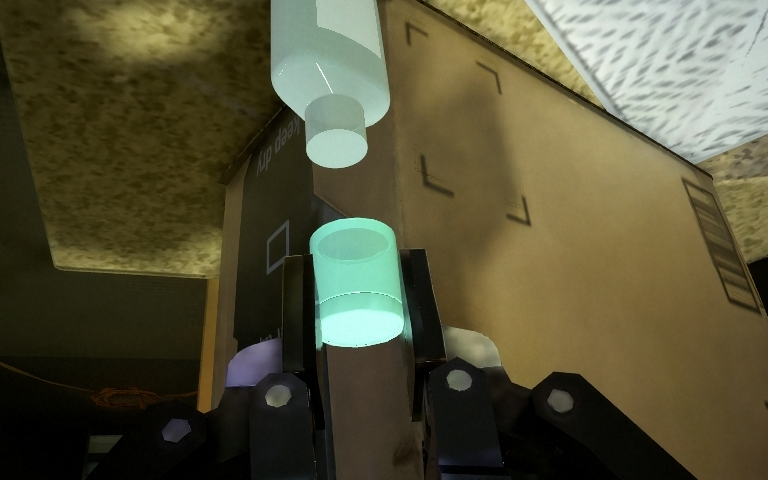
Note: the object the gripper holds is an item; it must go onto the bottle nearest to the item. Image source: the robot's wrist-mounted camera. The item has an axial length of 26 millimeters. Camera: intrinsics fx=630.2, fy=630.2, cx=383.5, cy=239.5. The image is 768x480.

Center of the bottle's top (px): [337, 149]
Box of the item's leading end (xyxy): [309, 216, 395, 261]
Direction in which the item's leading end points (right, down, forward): [-0.09, -0.85, 0.51]
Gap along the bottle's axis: 30.4 mm
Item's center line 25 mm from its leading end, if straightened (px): [359, 328]
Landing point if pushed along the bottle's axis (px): [345, 149]
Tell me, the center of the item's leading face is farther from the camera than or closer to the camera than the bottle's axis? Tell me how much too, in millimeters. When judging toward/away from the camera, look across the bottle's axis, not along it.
Farther, 0.4 mm
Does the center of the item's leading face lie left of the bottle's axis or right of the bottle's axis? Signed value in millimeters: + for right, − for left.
2.3
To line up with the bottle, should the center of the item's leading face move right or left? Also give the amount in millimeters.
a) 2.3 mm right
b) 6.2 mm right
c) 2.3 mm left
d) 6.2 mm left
c
